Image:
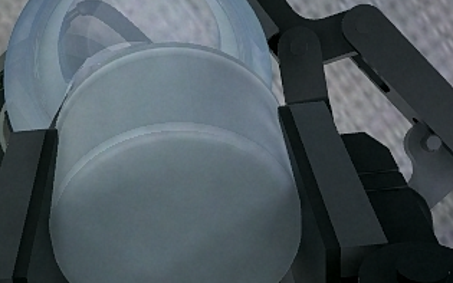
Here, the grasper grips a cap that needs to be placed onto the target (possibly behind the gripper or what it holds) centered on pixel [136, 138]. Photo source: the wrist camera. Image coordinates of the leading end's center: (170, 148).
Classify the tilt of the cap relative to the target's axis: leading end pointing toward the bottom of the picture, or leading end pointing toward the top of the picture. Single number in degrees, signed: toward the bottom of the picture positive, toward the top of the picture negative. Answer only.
-20

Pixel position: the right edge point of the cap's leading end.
(286, 147)

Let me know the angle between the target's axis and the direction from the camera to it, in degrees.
11

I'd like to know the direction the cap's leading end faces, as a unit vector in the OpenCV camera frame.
[-0.03, -0.56, 0.83]

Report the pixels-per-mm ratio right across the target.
6.5

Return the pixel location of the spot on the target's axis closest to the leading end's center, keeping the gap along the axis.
(136, 148)

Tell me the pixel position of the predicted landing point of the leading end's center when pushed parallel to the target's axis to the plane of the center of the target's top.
(169, 138)

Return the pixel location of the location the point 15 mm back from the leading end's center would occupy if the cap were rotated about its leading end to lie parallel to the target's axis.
(174, 172)
